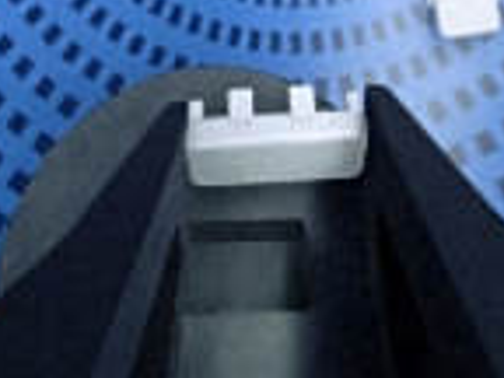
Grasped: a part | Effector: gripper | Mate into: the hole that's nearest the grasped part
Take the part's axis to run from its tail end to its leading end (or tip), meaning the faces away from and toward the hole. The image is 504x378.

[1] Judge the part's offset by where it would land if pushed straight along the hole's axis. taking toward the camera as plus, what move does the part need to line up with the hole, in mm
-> +11.6 mm

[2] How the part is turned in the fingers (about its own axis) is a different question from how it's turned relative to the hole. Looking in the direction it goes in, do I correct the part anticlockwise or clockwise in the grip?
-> clockwise

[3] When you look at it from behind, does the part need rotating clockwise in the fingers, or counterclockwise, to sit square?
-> clockwise

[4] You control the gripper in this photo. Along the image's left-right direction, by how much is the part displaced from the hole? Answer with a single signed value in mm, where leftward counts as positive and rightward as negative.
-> -10.3 mm

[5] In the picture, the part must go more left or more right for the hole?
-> More left

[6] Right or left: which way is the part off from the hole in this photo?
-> It's off to the right.
